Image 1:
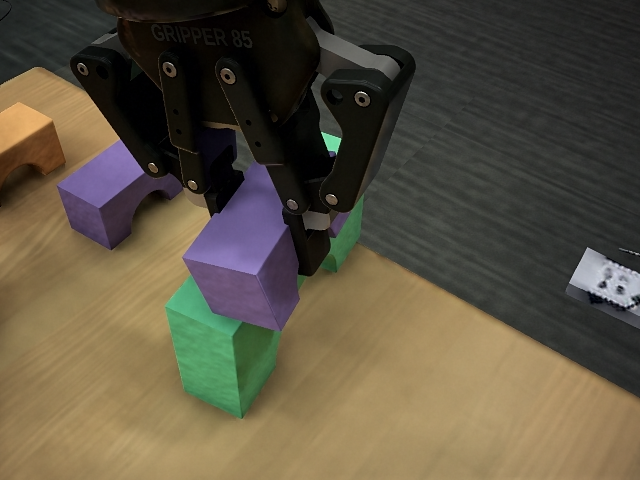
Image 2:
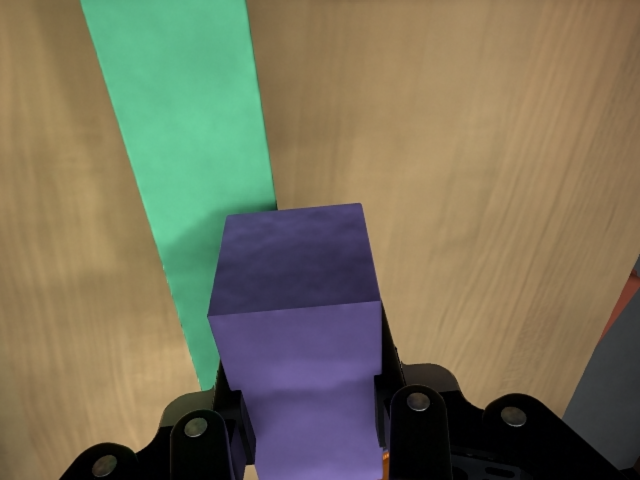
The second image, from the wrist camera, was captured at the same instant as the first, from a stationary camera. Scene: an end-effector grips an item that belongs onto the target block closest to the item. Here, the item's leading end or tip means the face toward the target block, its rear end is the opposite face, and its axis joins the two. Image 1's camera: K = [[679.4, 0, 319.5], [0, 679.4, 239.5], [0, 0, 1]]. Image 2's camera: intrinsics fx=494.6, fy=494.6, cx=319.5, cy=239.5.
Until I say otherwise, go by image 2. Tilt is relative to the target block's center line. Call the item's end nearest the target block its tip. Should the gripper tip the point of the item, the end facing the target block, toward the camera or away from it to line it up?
Away from it
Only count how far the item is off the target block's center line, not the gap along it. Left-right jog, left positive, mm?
18 mm
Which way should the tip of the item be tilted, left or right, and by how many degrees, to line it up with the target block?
Left, 14 degrees
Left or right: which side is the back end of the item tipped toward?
Left
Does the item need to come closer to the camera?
Yes.
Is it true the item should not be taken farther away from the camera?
Yes
